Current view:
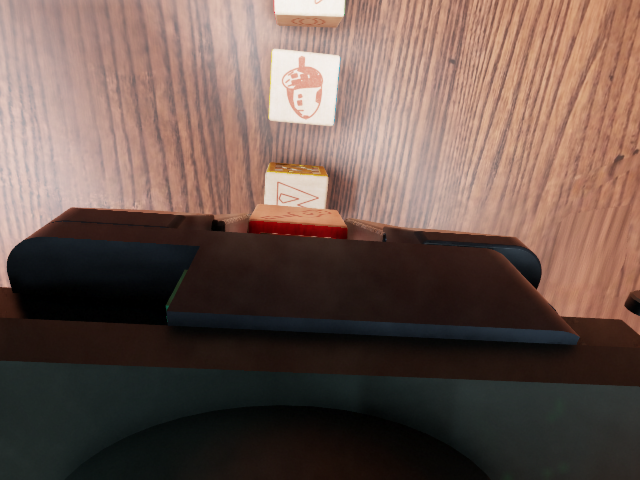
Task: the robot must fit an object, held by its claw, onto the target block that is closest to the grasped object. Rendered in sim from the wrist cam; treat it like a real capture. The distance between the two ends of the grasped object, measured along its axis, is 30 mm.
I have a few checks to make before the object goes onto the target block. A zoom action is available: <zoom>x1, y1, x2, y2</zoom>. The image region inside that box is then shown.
<zoom>190, 150, 350, 310</zoom>
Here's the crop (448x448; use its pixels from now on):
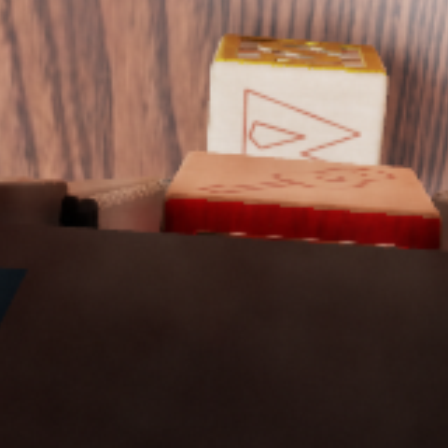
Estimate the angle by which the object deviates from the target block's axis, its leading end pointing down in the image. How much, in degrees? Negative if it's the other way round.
5
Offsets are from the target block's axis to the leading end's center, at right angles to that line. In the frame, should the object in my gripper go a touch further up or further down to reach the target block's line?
up
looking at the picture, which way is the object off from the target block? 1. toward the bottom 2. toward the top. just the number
1
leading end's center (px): (293, 268)
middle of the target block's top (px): (295, 152)
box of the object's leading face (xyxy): [173, 148, 416, 381]
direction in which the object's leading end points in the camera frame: [-0.06, -0.24, 0.97]
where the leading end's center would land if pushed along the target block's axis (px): (292, 173)
